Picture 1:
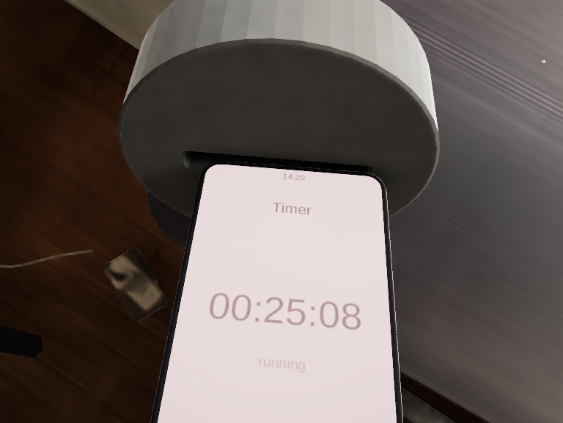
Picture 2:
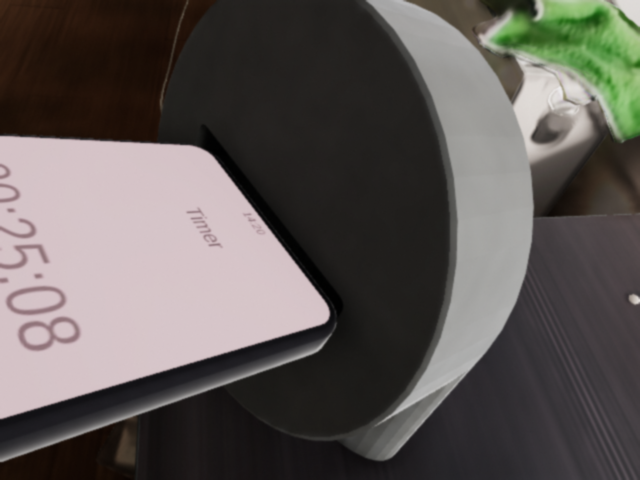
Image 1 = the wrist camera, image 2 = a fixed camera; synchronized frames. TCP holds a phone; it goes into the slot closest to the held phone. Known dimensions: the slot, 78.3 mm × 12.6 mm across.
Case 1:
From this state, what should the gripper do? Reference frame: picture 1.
Tilt the phone's tail end 3 deg further from the camera, pivoting on its leading end. Move the phone 6.9 mm to the left. Then slide it straight in.
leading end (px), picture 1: (293, 171)
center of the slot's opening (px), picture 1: (277, 167)
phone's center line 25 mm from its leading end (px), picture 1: (290, 222)
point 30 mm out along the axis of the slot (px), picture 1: (272, 231)
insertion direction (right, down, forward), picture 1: [0.06, -0.86, 0.51]
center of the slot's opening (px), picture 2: (257, 217)
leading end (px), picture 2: (265, 234)
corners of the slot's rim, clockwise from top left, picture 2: (202, 120), (346, 304), (325, 335), (191, 153)
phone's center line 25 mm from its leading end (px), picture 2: (186, 242)
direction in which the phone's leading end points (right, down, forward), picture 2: [0.70, -0.09, 0.71]
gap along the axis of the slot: 1.4 mm
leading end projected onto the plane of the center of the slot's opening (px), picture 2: (269, 233)
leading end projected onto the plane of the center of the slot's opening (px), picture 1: (293, 169)
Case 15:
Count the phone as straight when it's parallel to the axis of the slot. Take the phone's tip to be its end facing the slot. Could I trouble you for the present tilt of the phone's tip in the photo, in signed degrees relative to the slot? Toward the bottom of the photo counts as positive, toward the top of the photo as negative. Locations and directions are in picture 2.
+2°
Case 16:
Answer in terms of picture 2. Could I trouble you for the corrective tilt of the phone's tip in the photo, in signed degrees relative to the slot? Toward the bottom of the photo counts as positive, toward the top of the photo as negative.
-2°
